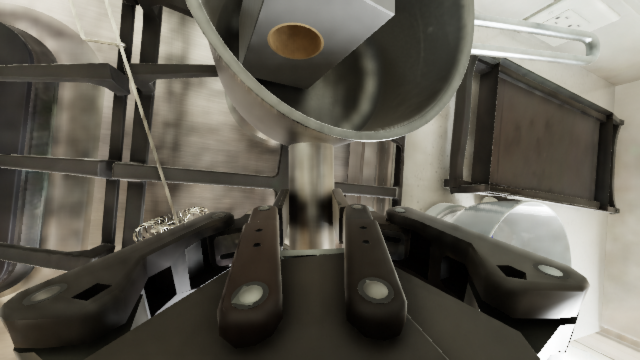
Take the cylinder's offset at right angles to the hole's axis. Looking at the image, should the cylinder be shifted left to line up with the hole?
Yes
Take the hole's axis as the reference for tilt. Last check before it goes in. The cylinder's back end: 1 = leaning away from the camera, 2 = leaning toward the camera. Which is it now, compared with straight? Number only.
2
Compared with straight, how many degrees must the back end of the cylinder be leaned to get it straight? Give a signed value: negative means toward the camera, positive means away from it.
+3.2°
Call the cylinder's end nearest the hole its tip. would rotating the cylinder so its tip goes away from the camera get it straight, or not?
no
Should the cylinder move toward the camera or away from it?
toward
